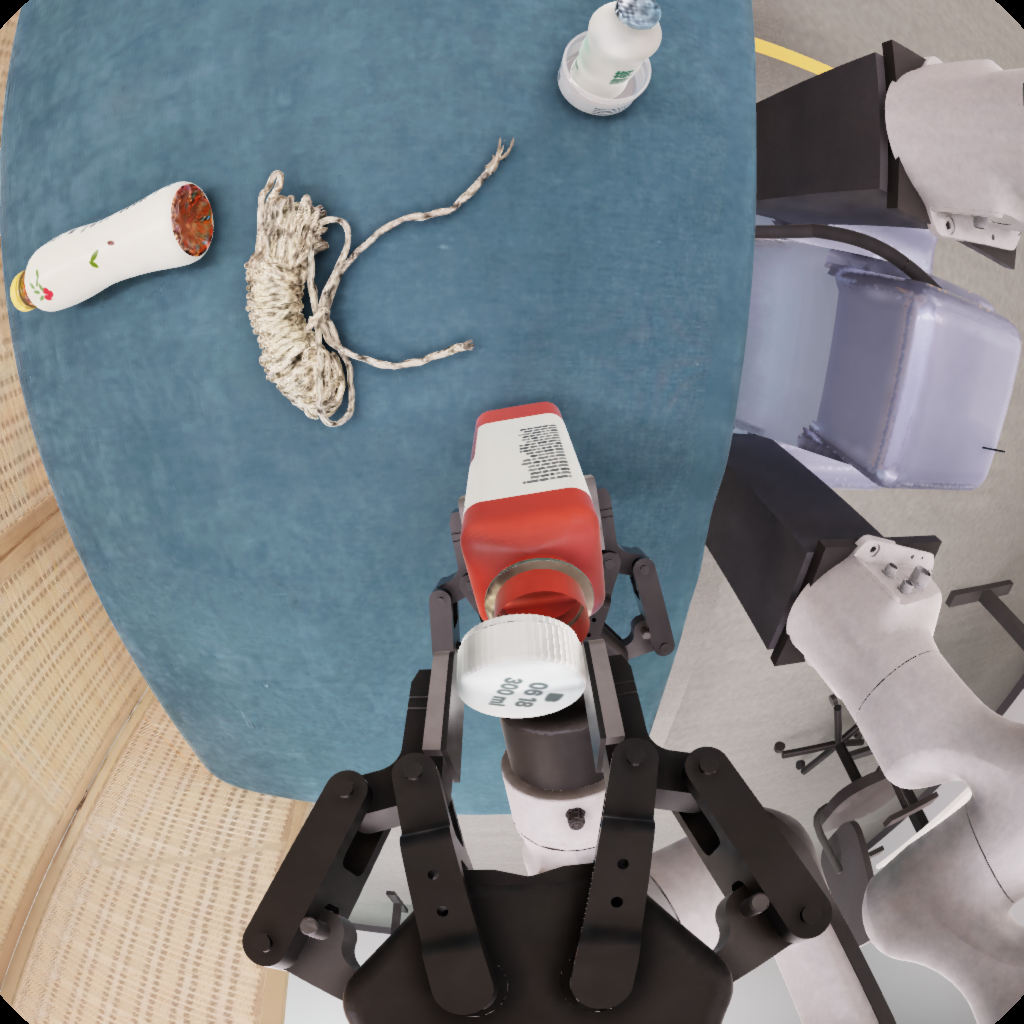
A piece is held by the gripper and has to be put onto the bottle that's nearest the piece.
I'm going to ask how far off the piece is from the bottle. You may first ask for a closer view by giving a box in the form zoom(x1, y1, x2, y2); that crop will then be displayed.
zoom(400, 440, 660, 700)
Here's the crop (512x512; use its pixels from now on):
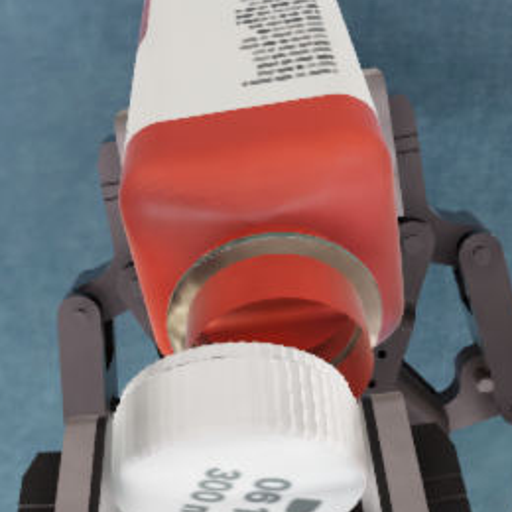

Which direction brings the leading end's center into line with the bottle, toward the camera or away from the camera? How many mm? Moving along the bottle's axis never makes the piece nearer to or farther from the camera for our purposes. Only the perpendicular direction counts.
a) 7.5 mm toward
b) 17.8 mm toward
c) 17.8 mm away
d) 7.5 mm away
d

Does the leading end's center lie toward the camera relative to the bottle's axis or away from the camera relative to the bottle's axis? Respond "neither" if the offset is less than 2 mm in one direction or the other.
Toward

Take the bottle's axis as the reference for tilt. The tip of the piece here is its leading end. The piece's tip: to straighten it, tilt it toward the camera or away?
Away, by 12.0°.

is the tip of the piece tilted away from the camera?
no
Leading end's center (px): (235, 409)
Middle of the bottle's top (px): (275, 325)
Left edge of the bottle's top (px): (166, 333)
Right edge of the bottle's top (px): (384, 315)
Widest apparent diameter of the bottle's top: 217 px
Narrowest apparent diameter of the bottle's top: 164 px
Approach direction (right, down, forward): [-0.02, -0.49, 0.87]
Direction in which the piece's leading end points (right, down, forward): [-0.04, -0.66, 0.75]
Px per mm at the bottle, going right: 5.1
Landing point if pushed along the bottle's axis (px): (230, 299)
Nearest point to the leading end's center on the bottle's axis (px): (286, 435)
